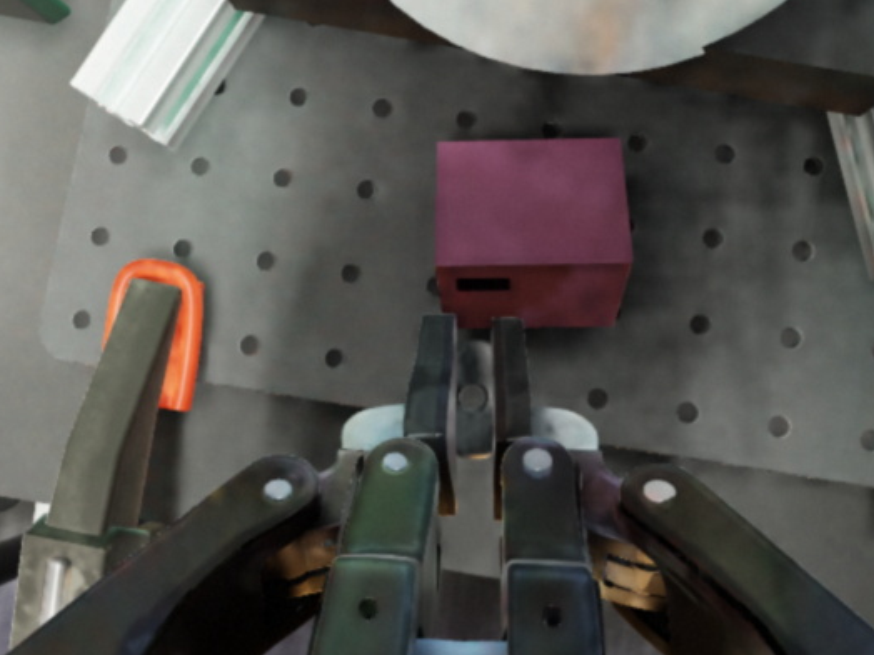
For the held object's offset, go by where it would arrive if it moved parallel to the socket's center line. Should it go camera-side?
No.
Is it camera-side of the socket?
Yes.
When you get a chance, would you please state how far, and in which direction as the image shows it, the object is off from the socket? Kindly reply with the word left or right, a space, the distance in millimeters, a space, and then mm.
left 2.6 mm
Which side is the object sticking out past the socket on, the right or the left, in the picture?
left
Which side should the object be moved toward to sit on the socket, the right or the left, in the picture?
right
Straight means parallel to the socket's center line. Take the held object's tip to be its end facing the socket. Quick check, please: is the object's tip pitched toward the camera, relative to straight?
Yes
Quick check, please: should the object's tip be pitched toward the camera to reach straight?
No
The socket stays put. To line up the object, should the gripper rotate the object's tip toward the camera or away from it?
Rotate the tip 8° away from the camera.
